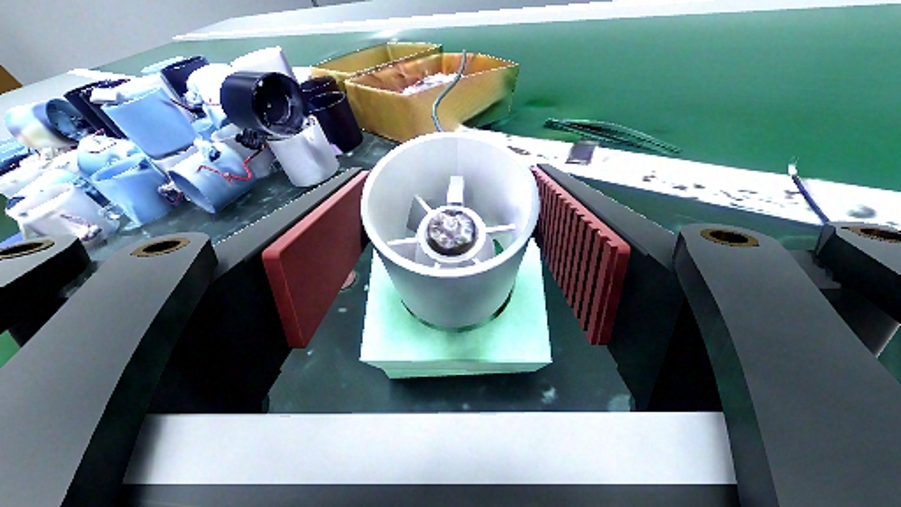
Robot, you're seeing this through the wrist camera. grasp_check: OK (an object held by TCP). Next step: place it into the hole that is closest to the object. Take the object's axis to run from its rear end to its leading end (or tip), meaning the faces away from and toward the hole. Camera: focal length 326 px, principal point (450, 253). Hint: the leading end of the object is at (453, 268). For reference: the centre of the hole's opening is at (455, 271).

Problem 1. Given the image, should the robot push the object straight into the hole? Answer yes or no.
No. Swing the object's rear end 3° towards the camera, pivoting on its leading end. Move the object 0.06 cm right. Then push it straight in.
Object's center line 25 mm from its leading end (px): (452, 241)
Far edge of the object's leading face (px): (447, 218)
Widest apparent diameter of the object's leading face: 120 px
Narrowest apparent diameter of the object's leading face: 108 px
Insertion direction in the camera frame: [0.06, 0.42, 0.91]
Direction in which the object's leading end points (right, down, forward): [0.03, 0.47, 0.88]
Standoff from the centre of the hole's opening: 0.35 cm
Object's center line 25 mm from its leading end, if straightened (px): (450, 244)
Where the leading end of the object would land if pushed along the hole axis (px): (454, 271)
